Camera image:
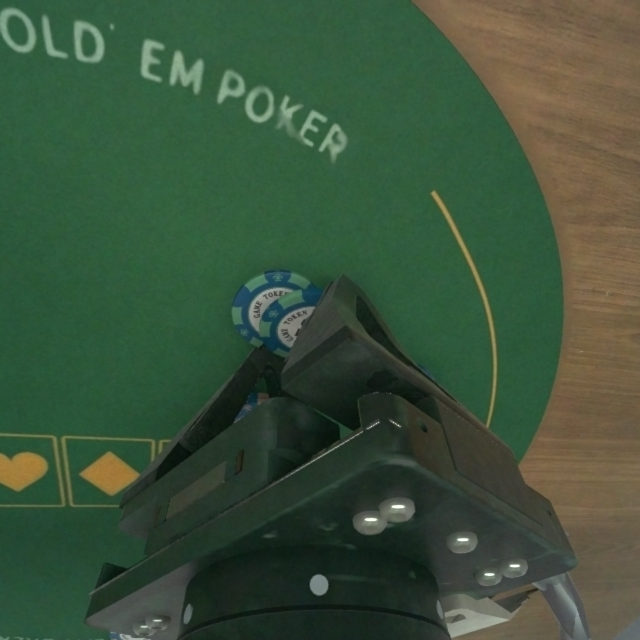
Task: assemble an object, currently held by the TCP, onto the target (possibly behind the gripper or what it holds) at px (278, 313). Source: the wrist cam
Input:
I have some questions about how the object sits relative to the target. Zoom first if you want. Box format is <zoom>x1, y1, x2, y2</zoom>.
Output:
<zoom>170, 170, 420, 420</zoom>
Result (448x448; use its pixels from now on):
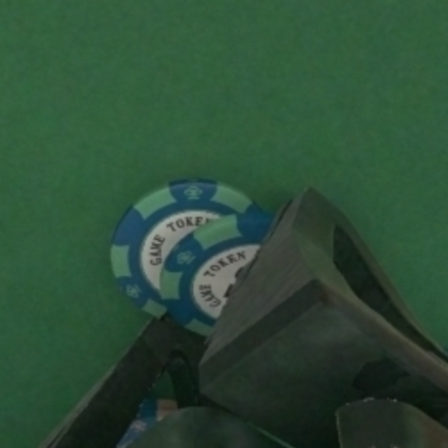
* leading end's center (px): [247, 275]
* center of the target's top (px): [194, 258]
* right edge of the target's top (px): [276, 244]
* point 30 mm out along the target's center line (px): [203, 333]
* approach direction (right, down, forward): [-0.14, -0.54, 0.83]
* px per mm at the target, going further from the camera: 3.5
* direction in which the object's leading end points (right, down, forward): [-0.15, -0.72, 0.68]
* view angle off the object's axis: 48°
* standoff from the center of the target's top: 12.8 mm
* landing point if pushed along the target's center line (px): [241, 246]
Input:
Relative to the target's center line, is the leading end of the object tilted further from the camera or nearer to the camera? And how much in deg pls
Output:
nearer, 14°
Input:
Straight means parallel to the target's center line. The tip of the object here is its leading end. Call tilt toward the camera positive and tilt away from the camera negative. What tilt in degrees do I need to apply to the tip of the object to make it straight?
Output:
-14°
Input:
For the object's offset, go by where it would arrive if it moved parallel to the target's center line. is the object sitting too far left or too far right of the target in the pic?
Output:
too far right
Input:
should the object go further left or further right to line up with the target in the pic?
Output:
further left
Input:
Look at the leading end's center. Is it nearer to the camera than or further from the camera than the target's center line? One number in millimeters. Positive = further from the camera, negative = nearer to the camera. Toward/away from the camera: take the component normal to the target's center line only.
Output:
-1.1
